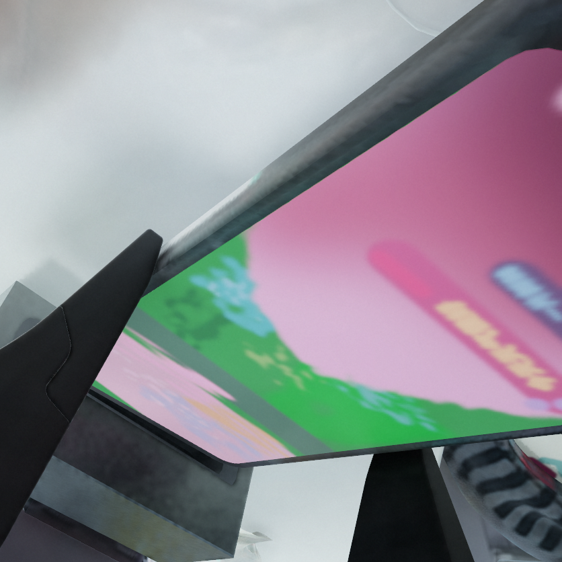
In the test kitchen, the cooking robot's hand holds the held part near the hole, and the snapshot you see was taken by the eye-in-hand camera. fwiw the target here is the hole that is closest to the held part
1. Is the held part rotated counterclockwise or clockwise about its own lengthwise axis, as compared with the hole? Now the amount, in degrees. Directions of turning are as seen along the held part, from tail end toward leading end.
0°
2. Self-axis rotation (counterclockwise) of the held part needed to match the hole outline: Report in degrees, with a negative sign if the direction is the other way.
0
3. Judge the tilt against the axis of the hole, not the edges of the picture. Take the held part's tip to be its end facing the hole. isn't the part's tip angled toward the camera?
no
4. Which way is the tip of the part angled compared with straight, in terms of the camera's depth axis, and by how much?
Away from the camera, 10°
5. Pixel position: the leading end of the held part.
(144, 404)
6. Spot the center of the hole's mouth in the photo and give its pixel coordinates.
(138, 406)
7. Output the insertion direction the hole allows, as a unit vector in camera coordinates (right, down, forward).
[-0.65, 0.35, 0.68]
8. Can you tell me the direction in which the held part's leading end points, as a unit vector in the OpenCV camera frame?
[-0.54, 0.28, 0.79]
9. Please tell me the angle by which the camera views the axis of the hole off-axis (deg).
37
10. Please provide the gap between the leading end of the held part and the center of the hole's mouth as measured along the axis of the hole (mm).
4
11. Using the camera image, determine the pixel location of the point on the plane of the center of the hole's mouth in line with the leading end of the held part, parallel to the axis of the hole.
(137, 407)
